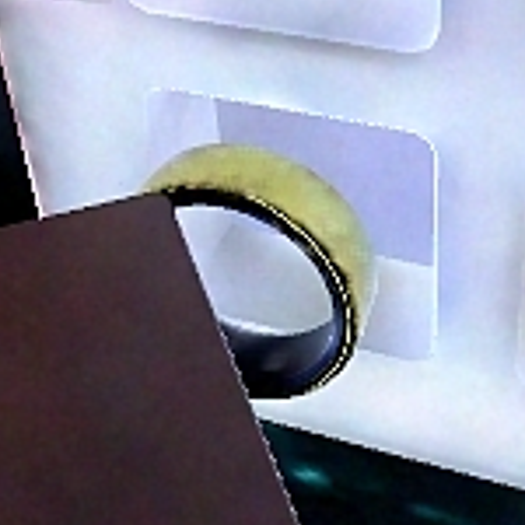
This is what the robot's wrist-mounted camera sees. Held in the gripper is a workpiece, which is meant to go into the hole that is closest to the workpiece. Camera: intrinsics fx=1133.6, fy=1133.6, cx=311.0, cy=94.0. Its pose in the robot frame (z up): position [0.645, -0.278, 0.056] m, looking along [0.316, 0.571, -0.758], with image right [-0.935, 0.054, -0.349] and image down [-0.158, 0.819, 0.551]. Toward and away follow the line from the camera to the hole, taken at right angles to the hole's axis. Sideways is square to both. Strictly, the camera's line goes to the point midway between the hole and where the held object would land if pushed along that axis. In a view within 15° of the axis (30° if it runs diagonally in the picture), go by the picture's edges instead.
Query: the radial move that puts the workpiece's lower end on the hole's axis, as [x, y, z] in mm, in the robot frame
[-1.8, 0.7, 0.0]

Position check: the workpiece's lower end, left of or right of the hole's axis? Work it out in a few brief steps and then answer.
Leading end at [254, 250], hole at [291, 229]
Gap along the axis ≈ 4.3 mm
Pushed straight in, it lands at [272, 220]
Its miss has a component of 21.0 px left
Scale that way ≈ 10.74 px/mm
Offset = 21.0 / 10.74 = 2.0 mm
Answer: left

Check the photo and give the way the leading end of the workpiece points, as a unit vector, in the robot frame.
[0.05, 0.08, -1.00]

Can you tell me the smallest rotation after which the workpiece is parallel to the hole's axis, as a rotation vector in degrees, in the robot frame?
[-5, 3, 0]

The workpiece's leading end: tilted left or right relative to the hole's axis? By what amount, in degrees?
1° left

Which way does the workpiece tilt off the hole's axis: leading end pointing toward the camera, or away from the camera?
away

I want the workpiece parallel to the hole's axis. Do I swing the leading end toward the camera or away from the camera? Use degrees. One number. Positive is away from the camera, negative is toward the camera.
-6

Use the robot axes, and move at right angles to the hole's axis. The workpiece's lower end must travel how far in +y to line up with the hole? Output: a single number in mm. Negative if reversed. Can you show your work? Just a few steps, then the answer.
Move right ≈ 2.0 mm, along [-0.90, 0.44, 0.00]
Move away from the camera ≈ -0.2 mm, along [0.44, 0.90, 0.00]
y: 2.0 × 0.44 + -0.2 × 0.9 = 0.7 mm
Answer: 0.7
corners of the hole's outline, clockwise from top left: [141, 86], [434, 137], [432, 363], [177, 302]
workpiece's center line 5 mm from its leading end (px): [235, 284]
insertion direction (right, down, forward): [0.35, -0.55, 0.76]
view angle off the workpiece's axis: 43°
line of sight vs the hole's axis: 47°
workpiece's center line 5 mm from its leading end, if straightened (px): [232, 287]
